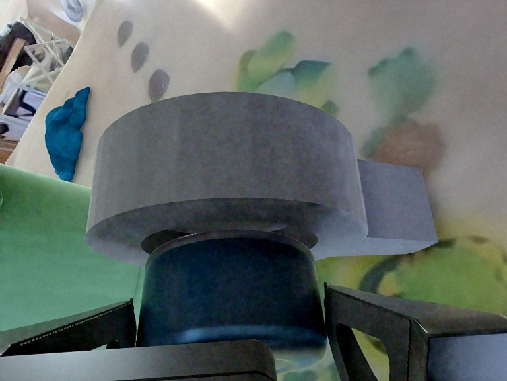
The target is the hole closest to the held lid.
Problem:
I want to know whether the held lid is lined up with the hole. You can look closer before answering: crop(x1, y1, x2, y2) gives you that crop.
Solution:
crop(60, 60, 370, 370)
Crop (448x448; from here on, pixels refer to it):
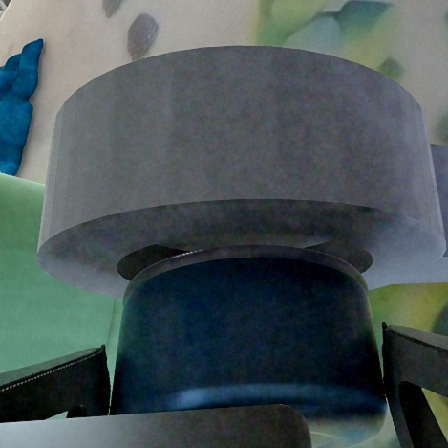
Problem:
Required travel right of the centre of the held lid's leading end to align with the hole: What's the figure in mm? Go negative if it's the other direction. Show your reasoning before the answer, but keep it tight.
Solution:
Leading end at (247, 298), hole at (246, 270)
Gap along the axis ≈ 8.5 mm
Pushed straight in, it lands at (246, 270)
Its miss has a component of 0.1 px right
Scale that way ≈ 3.32 px/mm
Offset = 0.1 / 3.32 = 0.0 mm
=> 0.0
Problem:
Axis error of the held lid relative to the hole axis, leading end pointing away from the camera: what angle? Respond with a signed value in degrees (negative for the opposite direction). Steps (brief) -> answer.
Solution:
If it were straight, the held lid would be seen about 79° from end-on
It's seen about 68° from end-on
Its rear end leans 79 - 68 = 11° closer to the camera, so its leading end points farther from the camera
=> 11
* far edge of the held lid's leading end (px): (248, 337)
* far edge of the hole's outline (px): (247, 295)
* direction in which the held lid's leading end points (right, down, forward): [-0.05, -0.84, 0.55]
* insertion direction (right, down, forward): [-0.04, -0.93, 0.38]
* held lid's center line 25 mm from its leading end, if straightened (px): (249, 388)
